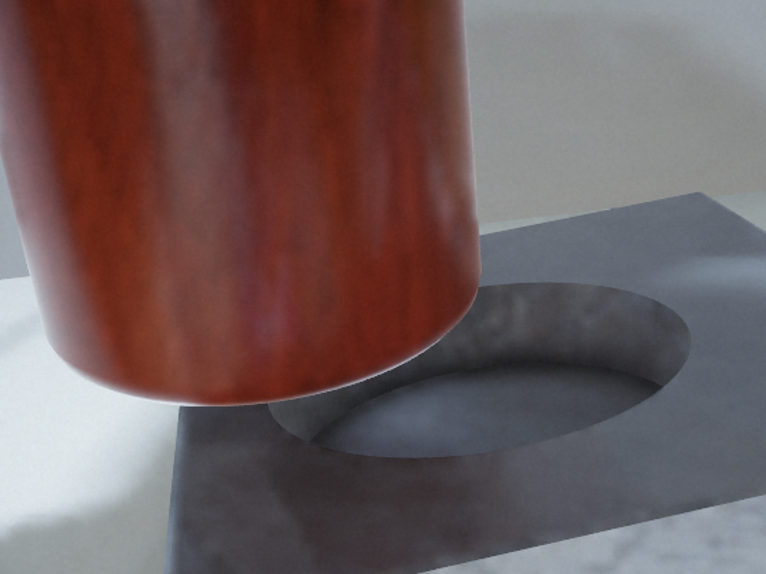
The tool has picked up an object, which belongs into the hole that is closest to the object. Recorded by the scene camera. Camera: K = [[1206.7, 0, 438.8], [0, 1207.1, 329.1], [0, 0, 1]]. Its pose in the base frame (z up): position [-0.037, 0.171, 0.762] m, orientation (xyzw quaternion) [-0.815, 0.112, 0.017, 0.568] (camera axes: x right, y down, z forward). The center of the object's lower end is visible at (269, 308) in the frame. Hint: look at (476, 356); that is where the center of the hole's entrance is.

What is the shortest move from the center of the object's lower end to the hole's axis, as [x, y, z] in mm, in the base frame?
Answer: [32.9, -3.9, 0.0]

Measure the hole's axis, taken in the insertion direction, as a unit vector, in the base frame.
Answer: [0.00, 0.00, -1.00]

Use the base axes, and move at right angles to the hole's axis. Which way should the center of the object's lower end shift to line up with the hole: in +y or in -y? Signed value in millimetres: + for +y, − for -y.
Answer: -3.9

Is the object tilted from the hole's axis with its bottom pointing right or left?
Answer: left

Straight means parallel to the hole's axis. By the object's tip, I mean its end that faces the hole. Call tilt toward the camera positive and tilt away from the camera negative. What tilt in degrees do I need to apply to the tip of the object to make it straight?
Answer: +6°

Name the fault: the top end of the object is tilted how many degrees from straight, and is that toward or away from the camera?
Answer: 6 degrees toward the camera

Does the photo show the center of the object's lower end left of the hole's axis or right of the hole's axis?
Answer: left
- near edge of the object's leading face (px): (268, 409)
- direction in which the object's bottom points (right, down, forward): [0.07, 0.89, 0.45]
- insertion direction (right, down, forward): [0.15, 0.92, 0.35]
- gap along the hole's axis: 14.8 mm
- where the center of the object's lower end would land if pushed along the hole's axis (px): (286, 387)
